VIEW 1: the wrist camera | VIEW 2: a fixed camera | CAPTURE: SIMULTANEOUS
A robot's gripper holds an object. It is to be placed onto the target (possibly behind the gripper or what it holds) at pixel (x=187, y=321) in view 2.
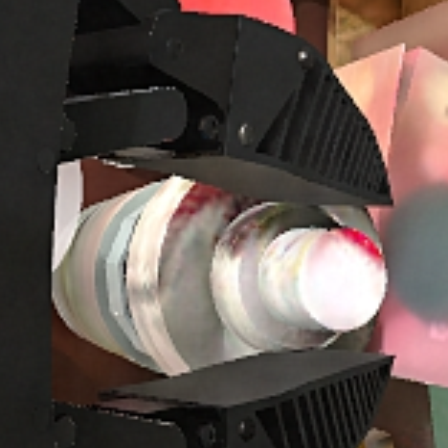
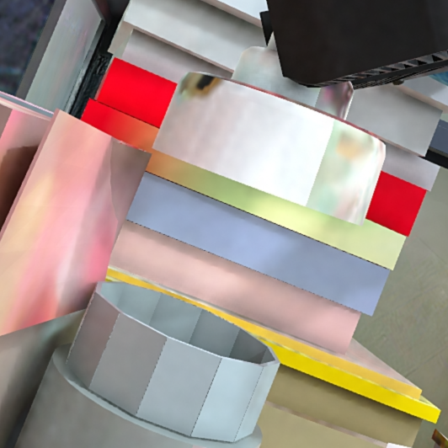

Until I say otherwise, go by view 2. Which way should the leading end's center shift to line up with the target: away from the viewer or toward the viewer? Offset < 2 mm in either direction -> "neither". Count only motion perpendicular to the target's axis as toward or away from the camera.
neither
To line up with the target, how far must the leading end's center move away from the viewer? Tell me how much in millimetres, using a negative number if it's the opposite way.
0
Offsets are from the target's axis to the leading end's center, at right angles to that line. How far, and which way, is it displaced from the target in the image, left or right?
4 mm right
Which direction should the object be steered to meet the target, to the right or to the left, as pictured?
It should be steered to the left.
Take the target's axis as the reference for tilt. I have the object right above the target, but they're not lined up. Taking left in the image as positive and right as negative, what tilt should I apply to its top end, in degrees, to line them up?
-1.9°
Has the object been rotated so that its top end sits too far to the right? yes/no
no
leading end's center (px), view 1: (241, 276)
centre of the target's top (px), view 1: (206, 277)
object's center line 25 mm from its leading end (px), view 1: (281, 277)
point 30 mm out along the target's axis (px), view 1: (239, 278)
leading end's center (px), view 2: (256, 186)
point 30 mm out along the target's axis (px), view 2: (228, 219)
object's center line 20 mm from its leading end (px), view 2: (281, 118)
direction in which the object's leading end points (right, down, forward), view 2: [-0.35, 0.94, -0.04]
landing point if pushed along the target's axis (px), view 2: (199, 326)
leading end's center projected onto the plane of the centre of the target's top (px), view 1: (194, 275)
